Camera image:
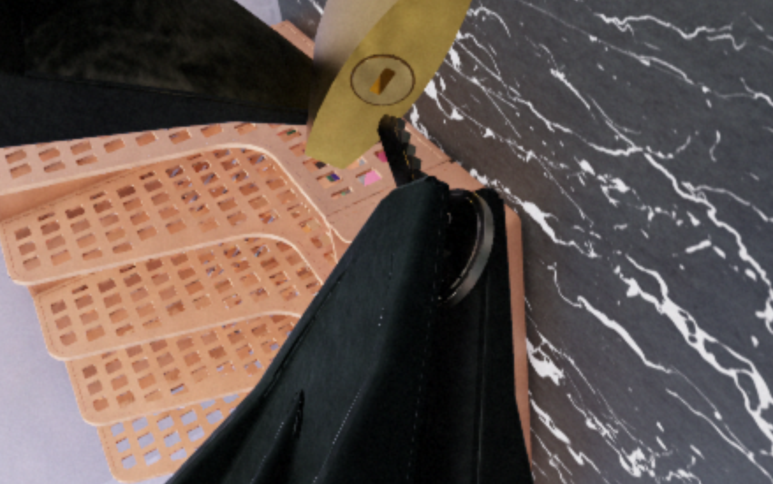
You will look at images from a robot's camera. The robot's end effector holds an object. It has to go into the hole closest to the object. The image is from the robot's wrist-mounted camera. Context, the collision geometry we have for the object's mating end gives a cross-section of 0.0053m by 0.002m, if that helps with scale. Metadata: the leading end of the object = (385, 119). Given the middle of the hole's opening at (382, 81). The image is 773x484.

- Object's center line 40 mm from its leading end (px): (450, 290)
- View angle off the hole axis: 37 deg
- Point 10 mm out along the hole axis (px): (383, 116)
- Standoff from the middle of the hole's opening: 11 mm
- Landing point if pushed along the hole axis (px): (384, 79)
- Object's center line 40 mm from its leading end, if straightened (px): (390, 309)

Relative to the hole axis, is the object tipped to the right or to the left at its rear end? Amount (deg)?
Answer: Right, 12 deg

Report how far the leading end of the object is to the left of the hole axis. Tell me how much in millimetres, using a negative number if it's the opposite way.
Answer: 0

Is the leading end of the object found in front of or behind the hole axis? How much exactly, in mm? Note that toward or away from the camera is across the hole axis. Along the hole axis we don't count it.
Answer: 0 mm

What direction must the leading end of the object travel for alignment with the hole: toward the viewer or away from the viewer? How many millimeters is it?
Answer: 0 mm

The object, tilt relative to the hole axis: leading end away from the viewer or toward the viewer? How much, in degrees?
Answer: Away, 4 deg

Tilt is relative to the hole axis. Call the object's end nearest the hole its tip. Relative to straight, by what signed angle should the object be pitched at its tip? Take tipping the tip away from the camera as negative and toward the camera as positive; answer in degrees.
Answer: +4°

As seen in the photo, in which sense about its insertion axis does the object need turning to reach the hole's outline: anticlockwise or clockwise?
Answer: anticlockwise

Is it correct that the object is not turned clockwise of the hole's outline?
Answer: No

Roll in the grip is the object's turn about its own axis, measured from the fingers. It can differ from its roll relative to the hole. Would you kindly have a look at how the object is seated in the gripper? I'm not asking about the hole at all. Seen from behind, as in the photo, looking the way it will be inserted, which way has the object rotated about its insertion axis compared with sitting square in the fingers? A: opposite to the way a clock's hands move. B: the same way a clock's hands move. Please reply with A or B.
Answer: B

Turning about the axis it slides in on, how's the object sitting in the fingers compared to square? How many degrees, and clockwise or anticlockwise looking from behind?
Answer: 7 degrees clockwise
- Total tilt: 12 deg
